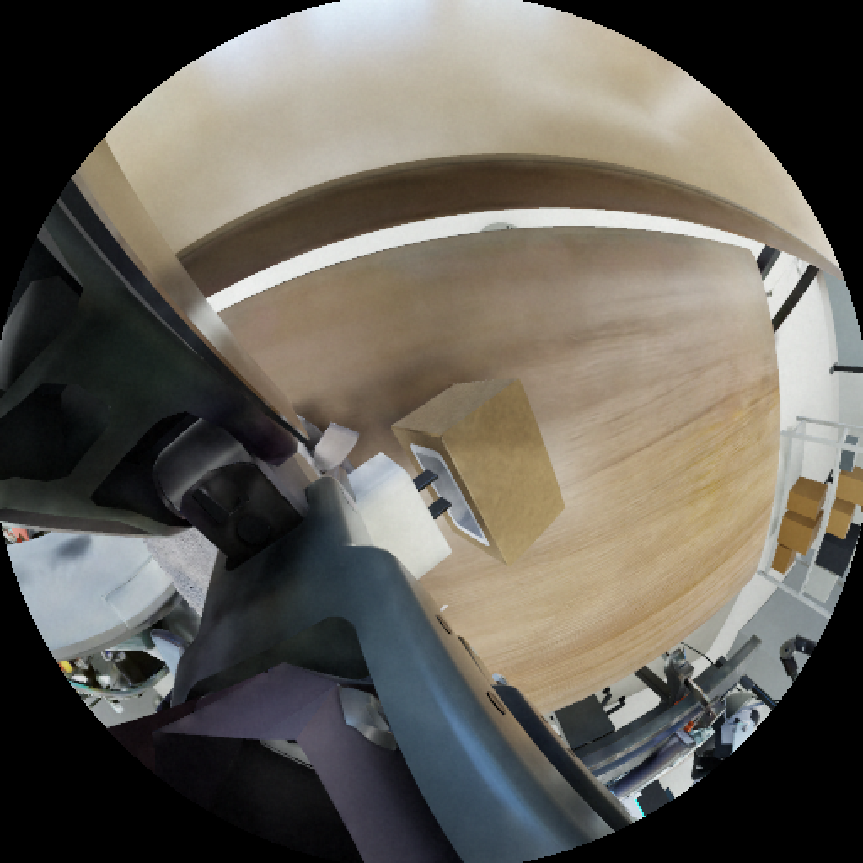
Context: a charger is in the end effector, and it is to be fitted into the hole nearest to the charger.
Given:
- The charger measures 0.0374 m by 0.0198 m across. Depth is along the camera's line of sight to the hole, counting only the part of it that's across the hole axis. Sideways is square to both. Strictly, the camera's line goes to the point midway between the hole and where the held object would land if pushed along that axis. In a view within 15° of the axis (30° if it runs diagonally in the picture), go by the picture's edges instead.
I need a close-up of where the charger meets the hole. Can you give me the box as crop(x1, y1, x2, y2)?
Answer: crop(300, 320, 600, 620)
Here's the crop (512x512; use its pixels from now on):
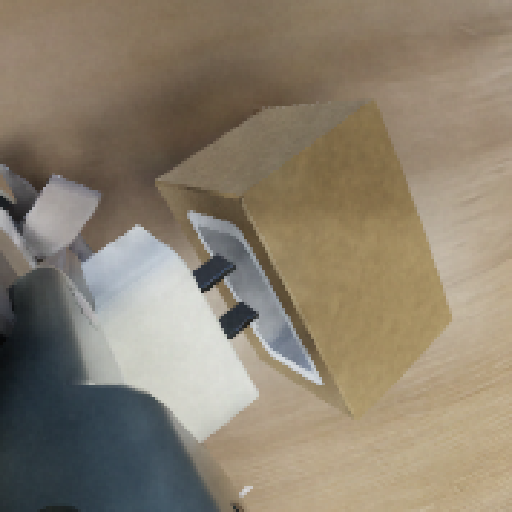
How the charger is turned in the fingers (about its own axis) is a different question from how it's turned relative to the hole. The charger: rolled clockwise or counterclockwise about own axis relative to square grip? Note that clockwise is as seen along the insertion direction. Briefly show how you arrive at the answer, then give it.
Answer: Across its leading end, its midline runs from [225, 257] to [252, 310]
Square in the fingers, that would run from [221, 255] to [256, 313]
So it's rolled about 15° clockwise
So: clockwise
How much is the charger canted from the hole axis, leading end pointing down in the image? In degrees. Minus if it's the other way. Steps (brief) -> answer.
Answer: Leading end at [239, 285]
20 mm back along its center line: [154, 349]
If it were straight, that would be at [155, 350]
The difference has a component of 0.9 px up in the image
At about 5.54 px/mm, that's 0.9 / 5.54 = 0.2 mm
Its back end leans asin(0.2 / 20) = 1° that way, so its leading end points down in the image
So: 1
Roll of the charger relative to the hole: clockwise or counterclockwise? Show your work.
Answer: Across its leading end, its midline runs from [225, 257] to [252, 310]
Matched to the hole, that would run from [222, 256] to [255, 312]
So it's rolled about 9° clockwise
So: clockwise
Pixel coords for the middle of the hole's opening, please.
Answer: [255, 301]
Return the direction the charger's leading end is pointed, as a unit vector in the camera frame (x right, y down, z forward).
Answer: [0.77, -0.54, 0.34]
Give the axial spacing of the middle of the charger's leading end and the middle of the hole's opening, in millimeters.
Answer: 5.0 mm
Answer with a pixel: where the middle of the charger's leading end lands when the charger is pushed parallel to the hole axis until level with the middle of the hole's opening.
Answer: [259, 269]
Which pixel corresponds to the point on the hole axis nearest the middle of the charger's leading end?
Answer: [238, 315]
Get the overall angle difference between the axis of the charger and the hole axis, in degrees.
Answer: 1 deg
